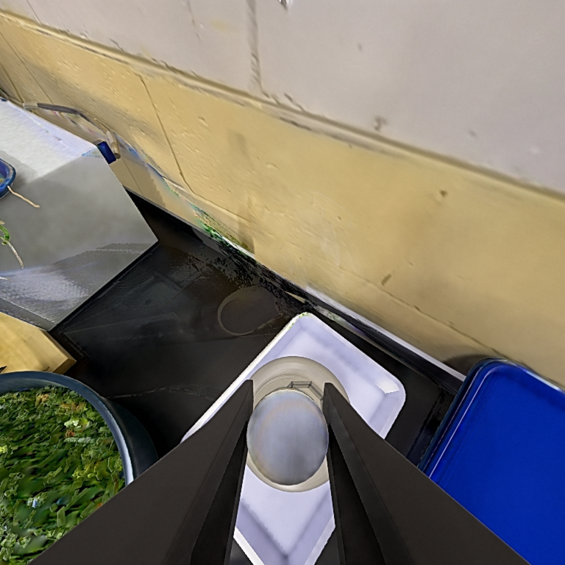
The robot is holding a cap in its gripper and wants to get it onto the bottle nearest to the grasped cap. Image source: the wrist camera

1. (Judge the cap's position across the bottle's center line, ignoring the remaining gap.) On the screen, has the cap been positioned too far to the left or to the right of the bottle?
It has been positioned too far to the left.
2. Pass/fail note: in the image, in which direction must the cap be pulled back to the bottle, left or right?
Right
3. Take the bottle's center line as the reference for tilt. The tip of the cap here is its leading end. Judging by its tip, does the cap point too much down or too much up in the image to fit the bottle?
up
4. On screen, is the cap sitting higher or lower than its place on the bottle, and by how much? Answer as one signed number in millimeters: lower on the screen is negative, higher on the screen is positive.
-8.9 mm
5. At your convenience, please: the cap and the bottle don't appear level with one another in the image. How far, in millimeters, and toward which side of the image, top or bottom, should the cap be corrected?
Toward the top, 8.9 mm
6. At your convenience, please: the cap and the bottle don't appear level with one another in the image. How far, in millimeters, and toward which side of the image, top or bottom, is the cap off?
Toward the bottom, 8.9 mm
